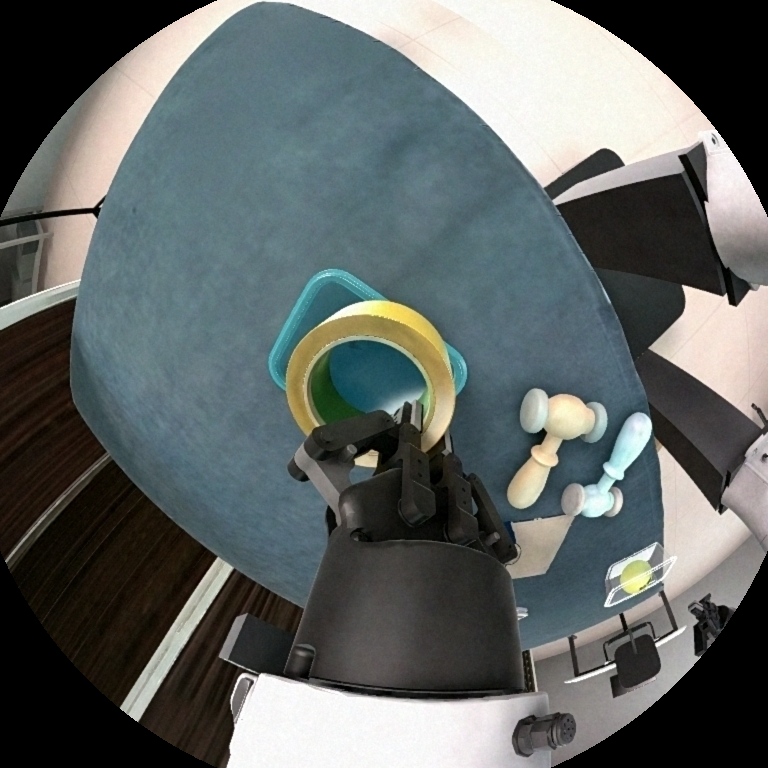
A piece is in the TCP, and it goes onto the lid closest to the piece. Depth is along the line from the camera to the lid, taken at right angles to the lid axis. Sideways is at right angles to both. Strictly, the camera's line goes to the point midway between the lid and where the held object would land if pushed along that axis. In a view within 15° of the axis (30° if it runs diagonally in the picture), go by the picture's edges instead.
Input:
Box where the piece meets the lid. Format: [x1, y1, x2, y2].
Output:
[280, 150, 660, 530]
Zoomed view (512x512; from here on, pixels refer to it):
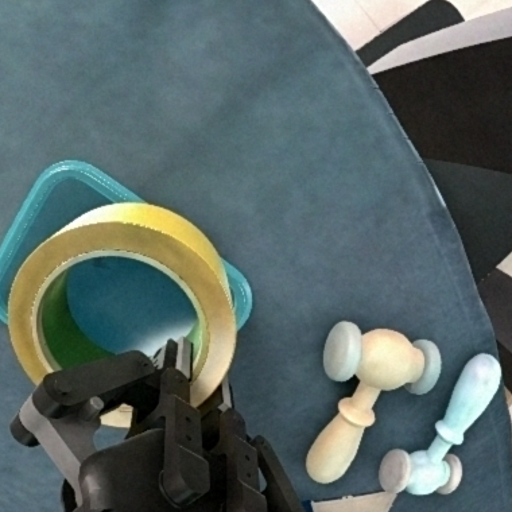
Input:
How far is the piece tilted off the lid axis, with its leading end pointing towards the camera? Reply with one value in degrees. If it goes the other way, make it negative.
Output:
0
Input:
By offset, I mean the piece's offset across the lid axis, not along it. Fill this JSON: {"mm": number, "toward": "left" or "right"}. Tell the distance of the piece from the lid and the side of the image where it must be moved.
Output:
{"mm": 11.9, "toward": "left"}
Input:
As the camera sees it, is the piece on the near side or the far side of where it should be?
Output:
the near side
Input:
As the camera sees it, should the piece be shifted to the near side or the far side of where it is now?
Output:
the far side
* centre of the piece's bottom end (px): (132, 298)
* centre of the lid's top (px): (108, 300)
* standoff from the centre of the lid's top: 0.0053 m
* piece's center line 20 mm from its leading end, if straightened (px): (126, 312)
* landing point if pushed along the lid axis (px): (133, 294)
